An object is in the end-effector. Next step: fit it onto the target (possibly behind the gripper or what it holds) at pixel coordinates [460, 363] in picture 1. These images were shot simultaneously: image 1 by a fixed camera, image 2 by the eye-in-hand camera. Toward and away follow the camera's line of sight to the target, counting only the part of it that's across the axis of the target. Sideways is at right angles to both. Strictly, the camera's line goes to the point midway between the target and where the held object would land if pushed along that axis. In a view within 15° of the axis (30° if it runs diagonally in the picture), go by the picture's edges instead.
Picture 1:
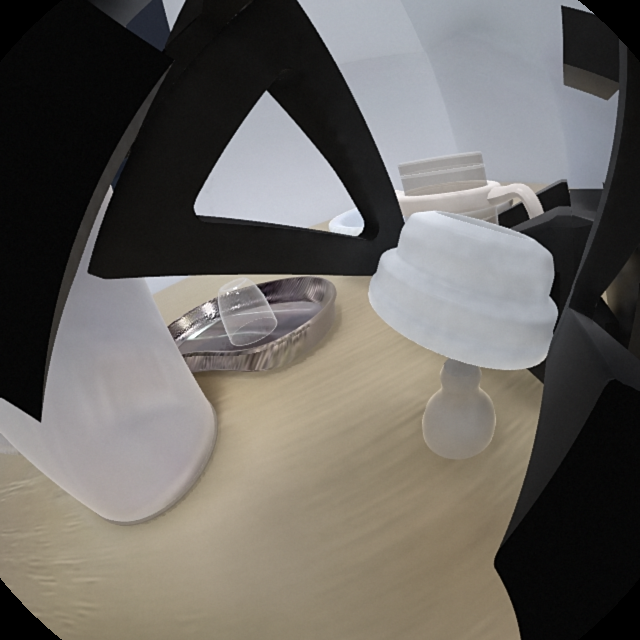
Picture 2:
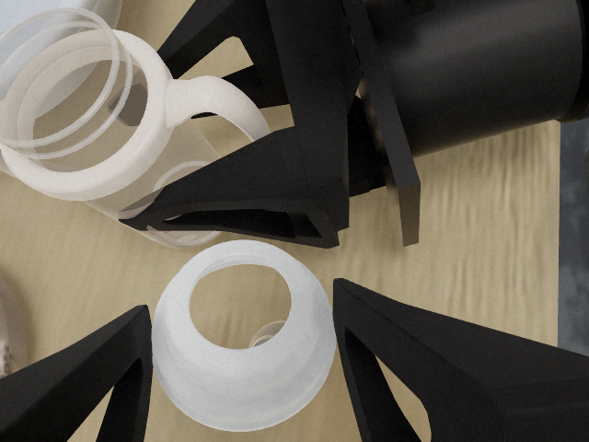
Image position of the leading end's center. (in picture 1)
[461, 311]
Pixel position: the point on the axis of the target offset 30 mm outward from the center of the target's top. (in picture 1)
[453, 258]
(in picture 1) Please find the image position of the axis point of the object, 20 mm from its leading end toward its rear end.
[481, 238]
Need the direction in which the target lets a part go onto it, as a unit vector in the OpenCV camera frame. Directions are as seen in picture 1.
[0.29, 0.85, 0.44]
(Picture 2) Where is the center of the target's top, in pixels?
[265, 355]
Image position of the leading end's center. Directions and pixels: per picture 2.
[245, 334]
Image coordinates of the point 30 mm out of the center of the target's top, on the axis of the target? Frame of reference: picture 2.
[236, 352]
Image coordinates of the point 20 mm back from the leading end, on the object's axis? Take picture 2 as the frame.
[241, 305]
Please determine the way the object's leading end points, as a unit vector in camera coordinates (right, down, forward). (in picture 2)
[-0.04, 0.57, 0.82]
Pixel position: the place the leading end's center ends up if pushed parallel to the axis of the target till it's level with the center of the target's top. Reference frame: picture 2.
[256, 337]
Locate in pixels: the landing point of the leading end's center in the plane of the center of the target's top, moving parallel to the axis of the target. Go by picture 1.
[463, 349]
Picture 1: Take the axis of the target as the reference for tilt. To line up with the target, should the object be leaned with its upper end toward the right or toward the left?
Its upper end should be leaned toward the left.
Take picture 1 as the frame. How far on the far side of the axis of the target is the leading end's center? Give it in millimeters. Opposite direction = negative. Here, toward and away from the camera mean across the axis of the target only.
6.0
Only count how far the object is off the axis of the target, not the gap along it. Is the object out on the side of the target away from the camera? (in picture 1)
Yes
